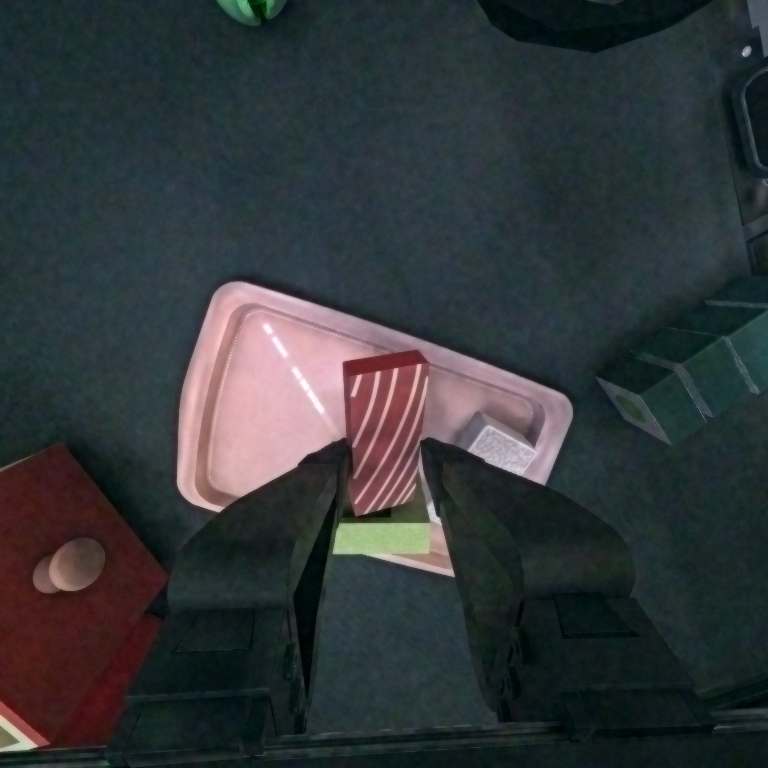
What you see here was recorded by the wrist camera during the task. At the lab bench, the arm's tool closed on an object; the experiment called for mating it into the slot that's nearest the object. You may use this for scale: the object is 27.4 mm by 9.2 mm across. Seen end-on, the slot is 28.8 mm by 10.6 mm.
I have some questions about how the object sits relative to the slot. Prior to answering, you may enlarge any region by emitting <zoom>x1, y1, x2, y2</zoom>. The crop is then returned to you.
<zoom>270, 310, 520, 560</zoom>
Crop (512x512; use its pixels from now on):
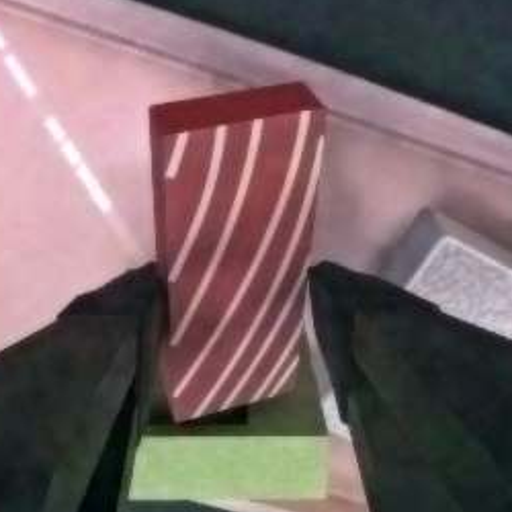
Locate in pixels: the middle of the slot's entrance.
(182, 408)
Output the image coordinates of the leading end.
(229, 390)
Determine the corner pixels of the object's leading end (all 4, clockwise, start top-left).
(163, 389), (279, 357), (295, 390), (174, 425)
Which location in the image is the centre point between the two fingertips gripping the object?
(235, 272)
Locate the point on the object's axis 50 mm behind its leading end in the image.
(235, 215)
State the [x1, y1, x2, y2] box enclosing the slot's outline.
[112, 392, 249, 425]
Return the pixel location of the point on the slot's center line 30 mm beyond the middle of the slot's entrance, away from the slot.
(179, 285)
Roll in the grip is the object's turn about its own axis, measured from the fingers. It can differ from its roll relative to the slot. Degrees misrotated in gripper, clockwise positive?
-17°
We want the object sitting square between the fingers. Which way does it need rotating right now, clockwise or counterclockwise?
It needs rotating clockwise, by 17°.
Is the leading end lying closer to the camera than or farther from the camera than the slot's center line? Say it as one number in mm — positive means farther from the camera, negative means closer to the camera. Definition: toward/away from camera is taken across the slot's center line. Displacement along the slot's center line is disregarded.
2
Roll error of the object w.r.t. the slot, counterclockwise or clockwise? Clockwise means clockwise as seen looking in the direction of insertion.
Counterclockwise
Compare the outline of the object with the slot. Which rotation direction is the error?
Counterclockwise
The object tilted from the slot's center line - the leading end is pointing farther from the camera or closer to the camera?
Farther
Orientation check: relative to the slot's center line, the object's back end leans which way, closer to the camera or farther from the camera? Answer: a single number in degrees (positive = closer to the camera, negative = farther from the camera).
17
